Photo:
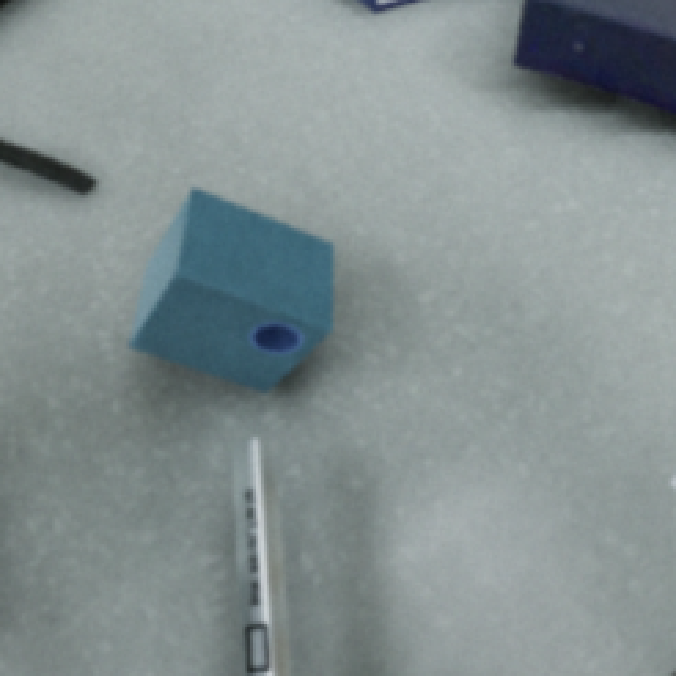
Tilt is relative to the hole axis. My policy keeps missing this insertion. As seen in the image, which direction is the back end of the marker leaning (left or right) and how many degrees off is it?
Right, 8 degrees
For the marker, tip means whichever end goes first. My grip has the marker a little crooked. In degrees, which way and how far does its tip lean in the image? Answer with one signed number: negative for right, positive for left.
8°
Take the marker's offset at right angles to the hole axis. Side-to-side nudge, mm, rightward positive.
4 mm
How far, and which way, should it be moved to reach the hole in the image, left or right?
4 mm right
